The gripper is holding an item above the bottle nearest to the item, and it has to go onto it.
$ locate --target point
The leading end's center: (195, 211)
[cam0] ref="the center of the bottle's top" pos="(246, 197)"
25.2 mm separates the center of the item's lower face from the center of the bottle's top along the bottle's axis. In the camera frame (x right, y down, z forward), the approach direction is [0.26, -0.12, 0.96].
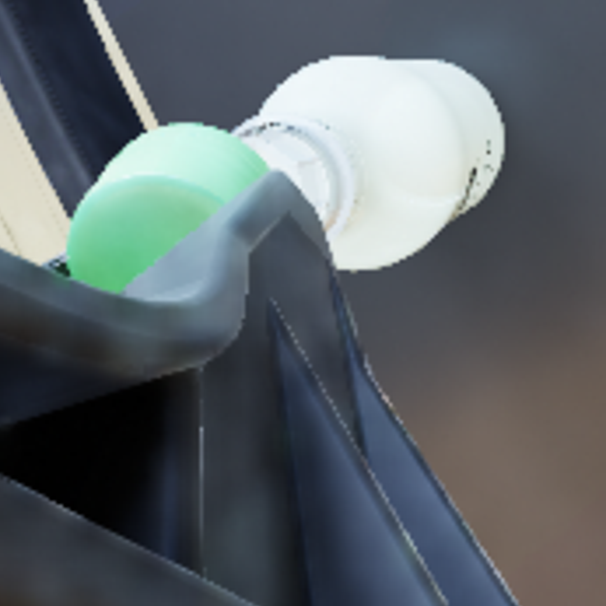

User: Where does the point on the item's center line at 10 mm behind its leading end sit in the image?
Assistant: (175, 243)
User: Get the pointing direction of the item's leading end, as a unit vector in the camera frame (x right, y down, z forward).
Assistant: [0.13, -0.40, 0.91]
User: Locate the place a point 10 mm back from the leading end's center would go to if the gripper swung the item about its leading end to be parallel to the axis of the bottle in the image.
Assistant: (164, 221)
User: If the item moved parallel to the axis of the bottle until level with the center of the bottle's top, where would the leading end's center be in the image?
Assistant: (258, 191)
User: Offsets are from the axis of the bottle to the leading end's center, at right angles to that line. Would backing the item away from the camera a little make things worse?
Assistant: No
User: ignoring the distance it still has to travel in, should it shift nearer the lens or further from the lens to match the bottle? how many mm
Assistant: further from the lens, 2.2 mm
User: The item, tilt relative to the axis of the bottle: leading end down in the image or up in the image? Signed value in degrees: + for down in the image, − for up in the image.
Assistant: -18
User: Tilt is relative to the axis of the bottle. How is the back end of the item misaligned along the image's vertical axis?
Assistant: Tilted down
